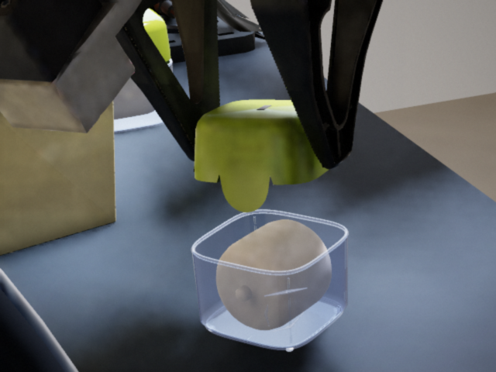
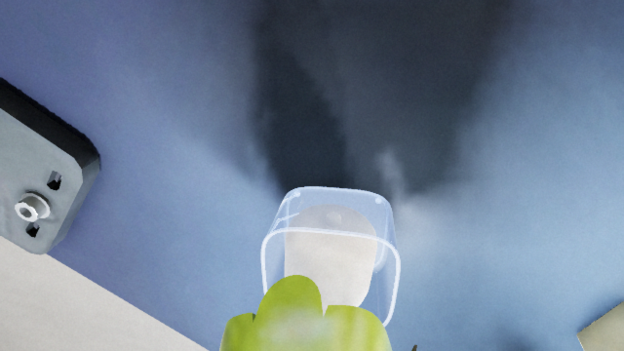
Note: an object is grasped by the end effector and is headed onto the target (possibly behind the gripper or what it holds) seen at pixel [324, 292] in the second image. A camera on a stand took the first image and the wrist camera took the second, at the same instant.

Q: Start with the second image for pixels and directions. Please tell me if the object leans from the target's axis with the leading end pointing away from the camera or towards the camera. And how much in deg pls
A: towards, 8.1°
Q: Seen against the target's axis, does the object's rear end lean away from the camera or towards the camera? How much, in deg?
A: away, 8.1°
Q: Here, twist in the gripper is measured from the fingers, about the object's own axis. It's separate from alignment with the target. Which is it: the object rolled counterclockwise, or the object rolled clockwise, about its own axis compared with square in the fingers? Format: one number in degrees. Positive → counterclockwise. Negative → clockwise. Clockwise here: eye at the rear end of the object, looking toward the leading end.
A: 15.2
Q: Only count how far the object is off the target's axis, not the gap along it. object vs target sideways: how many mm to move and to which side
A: 0.8 mm, right
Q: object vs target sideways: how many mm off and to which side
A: 0.8 mm, left
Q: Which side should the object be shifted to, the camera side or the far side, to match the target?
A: The far side, 2.4 mm.
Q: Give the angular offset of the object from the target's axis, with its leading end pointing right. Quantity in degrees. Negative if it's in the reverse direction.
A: -4.7
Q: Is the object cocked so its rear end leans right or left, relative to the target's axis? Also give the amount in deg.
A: right, 4.7°
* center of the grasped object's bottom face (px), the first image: (267, 196)
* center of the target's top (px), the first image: (271, 230)
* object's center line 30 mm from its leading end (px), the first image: (264, 109)
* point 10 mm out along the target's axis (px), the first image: (270, 203)
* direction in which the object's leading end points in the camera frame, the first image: [0.03, 0.98, 0.21]
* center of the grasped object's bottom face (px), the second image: (317, 321)
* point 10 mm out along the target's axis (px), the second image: (320, 317)
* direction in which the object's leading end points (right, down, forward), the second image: [0.08, -0.61, 0.79]
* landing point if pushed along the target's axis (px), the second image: (322, 287)
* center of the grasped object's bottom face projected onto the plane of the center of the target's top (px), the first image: (269, 233)
